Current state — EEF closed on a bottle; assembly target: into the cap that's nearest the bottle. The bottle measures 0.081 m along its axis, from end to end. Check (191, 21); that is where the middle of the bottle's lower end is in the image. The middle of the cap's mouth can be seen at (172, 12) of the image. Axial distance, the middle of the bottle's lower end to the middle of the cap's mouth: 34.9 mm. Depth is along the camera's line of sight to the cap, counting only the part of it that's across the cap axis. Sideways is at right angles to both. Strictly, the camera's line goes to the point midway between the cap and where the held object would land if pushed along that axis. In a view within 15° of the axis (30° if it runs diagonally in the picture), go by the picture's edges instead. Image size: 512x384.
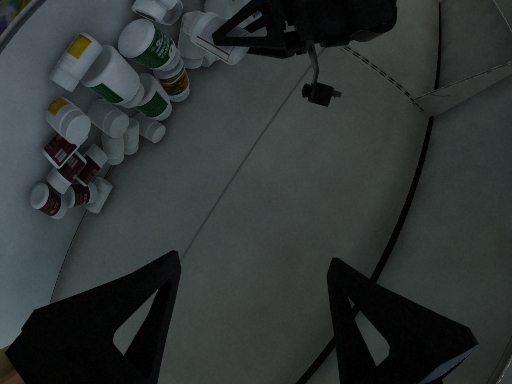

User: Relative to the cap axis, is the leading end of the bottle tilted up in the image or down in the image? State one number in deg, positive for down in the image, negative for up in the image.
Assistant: -7
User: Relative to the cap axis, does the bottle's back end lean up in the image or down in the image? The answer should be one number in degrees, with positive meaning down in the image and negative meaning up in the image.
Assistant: 7
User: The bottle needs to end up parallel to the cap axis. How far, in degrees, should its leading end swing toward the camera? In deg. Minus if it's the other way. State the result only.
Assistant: -6
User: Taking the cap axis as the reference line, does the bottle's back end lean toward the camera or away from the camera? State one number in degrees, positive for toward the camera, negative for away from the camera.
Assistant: -6
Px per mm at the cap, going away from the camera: 0.5
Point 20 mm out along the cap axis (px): (183, 15)
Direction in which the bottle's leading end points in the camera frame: [-0.81, -0.57, -0.16]
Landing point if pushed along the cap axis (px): (172, 15)
